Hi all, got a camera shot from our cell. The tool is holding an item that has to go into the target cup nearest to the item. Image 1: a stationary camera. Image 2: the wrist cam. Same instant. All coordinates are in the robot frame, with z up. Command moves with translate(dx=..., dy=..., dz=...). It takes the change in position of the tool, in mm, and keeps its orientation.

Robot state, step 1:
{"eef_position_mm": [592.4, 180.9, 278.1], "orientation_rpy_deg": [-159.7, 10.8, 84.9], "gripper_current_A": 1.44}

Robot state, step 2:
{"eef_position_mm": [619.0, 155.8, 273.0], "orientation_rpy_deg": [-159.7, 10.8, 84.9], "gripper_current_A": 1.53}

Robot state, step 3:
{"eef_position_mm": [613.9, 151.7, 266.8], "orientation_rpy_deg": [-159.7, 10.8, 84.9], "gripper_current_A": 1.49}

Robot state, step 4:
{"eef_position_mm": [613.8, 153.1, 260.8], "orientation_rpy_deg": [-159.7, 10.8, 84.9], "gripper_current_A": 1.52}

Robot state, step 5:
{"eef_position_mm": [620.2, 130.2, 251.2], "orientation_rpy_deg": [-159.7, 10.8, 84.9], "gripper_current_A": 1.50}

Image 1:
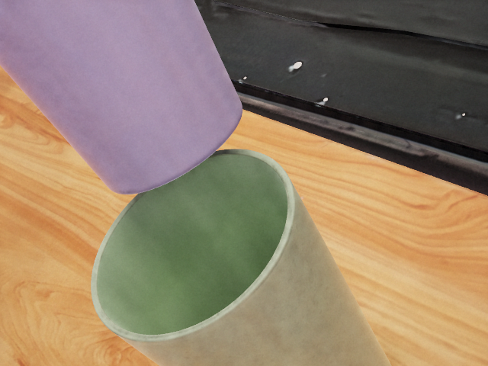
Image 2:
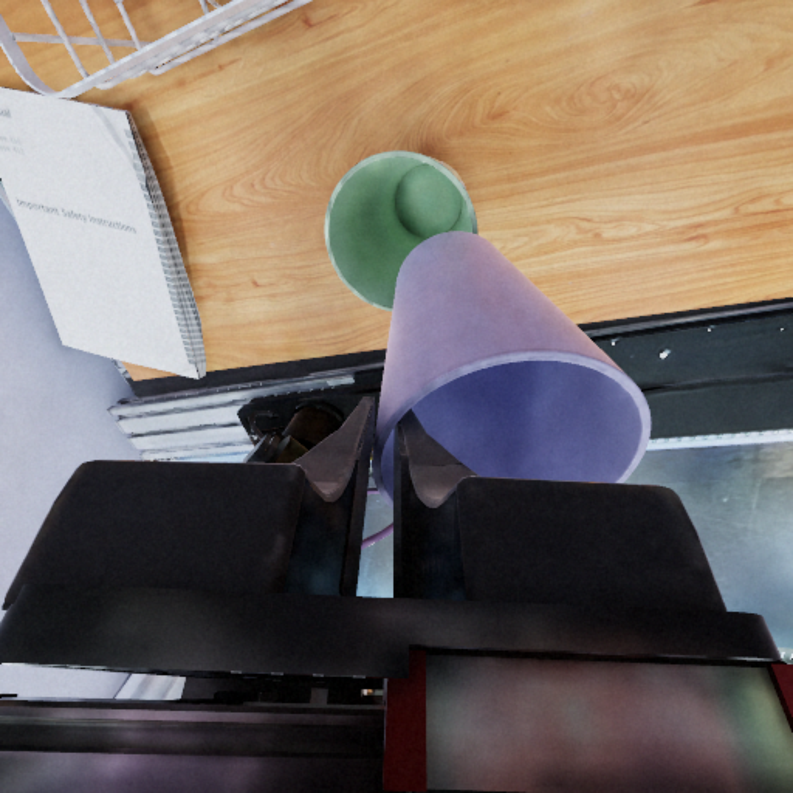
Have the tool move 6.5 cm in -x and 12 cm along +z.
translate(dx=-65.0, dy=0.0, dz=120.0)
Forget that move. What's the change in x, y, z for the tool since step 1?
[27.8, -50.7, -26.9]
